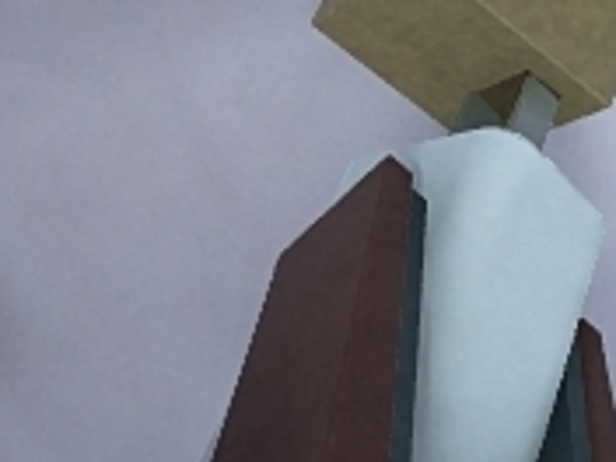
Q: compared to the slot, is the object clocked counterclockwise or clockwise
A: clockwise
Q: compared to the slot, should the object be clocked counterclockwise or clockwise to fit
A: counterclockwise
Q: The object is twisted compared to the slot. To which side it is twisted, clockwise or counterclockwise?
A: Clockwise
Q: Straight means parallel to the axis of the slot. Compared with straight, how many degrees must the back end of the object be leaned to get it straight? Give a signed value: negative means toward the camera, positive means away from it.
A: +3°
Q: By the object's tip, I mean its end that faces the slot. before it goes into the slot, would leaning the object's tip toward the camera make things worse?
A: no
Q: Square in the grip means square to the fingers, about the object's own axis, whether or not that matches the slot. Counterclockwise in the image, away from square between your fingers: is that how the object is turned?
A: No
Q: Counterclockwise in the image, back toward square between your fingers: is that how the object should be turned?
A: Yes
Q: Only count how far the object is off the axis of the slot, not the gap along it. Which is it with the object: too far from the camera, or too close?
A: Too close to the camera, 1.9 mm.
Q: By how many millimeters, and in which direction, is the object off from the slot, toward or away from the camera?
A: 1.9 mm toward the camera
